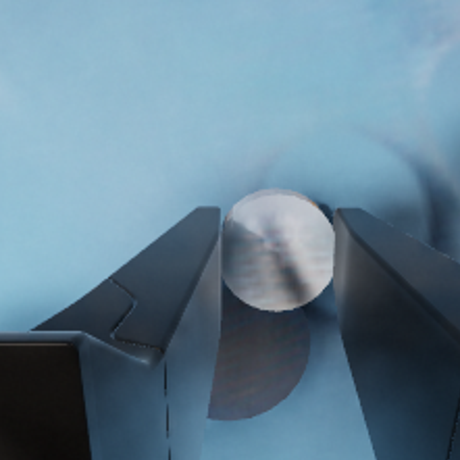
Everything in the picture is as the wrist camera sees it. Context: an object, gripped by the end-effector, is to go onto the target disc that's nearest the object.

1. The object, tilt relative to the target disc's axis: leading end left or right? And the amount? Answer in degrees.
right, 1.1 degrees

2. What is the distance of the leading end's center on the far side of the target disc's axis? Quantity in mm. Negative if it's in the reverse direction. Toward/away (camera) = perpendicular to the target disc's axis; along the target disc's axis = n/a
-17.1

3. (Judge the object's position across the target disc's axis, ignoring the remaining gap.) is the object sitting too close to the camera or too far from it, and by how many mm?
too close to the camera, 17.1 mm
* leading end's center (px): (274, 244)
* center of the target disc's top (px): (228, 344)
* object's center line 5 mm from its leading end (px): (277, 252)
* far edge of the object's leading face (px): (284, 298)
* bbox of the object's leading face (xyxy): [217, 188, 332, 299]
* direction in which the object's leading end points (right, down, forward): [-0.02, -0.23, 0.97]
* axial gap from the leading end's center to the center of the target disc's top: 2.1 mm
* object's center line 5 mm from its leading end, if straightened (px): (277, 251)
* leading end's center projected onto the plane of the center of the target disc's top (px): (273, 242)
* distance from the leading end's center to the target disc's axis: 20.5 mm
